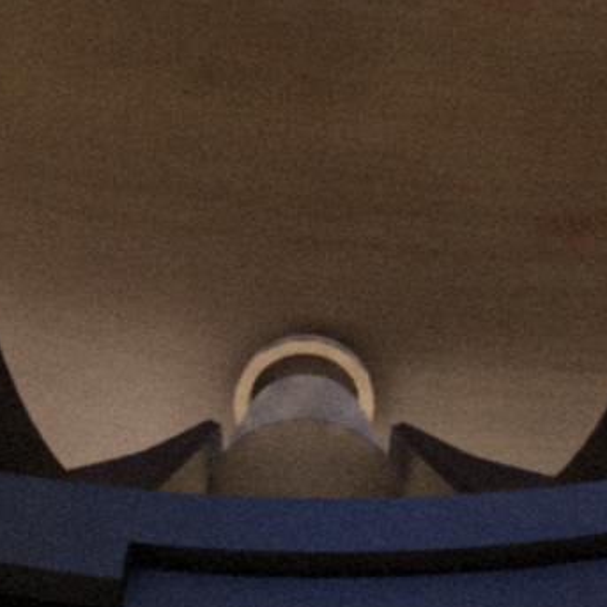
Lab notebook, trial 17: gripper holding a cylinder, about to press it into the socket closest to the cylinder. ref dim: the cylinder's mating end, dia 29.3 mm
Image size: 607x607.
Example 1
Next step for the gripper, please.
Swing the cylinder's back end 5° down in the image, pivoting on its leading end. Shift the cylinder 1.1 mm left and 4.1 mm down in the image. Then slide it straight in.
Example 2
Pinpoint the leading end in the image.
(305, 432)
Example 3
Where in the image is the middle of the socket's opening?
(303, 405)
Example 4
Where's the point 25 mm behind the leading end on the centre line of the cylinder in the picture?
(305, 448)
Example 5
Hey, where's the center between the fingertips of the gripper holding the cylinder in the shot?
(298, 441)
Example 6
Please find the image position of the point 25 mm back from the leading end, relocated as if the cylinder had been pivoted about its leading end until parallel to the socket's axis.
(303, 457)
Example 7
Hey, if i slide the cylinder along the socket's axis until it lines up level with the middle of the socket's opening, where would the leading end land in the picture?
(307, 392)
